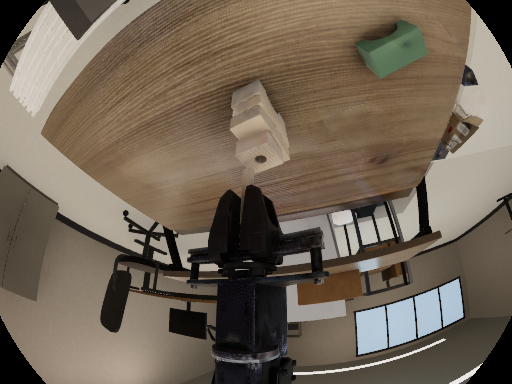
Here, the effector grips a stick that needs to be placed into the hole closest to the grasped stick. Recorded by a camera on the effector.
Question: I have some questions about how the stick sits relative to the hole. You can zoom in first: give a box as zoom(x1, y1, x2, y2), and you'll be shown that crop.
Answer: zoom(210, 140, 310, 240)
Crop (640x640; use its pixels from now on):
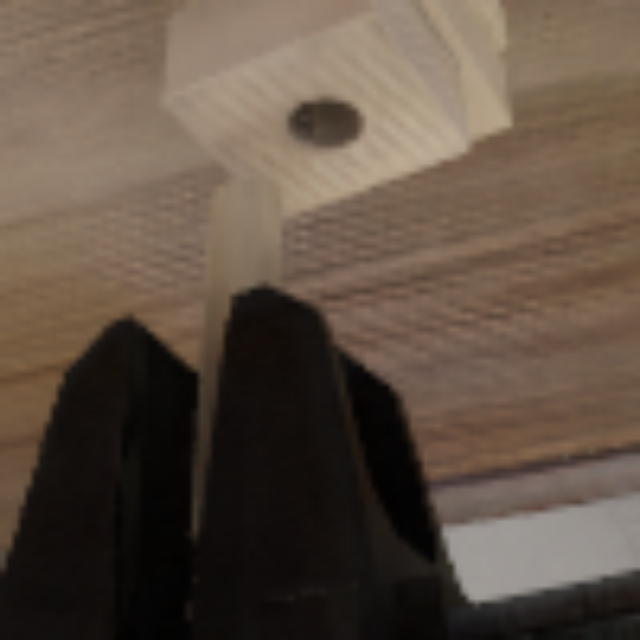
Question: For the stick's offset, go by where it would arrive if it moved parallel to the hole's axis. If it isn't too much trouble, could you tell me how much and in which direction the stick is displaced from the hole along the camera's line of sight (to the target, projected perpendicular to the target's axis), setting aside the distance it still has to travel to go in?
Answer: 6.9 mm away from the camera
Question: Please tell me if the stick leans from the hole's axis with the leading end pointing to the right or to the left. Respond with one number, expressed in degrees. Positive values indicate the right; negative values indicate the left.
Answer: 1.4
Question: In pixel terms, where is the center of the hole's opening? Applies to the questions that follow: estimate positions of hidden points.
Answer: [325, 126]
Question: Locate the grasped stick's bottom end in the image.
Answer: [245, 200]
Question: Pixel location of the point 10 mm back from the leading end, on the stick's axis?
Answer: [243, 262]
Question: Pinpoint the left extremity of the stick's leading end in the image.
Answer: [210, 200]
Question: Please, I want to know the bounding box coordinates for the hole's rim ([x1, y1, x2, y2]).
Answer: [287, 100, 362, 151]
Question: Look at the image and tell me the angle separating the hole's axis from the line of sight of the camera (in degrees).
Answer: 48.0°
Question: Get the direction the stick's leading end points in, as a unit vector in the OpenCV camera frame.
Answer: [0.01, -0.84, 0.55]
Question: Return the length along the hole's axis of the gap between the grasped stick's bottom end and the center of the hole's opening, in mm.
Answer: 6.3 mm
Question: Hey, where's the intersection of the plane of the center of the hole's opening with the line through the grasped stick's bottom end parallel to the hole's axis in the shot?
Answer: [246, 163]
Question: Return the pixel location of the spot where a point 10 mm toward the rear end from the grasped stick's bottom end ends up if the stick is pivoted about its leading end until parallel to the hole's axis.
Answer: [245, 262]
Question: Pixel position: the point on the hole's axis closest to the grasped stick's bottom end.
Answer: [326, 164]
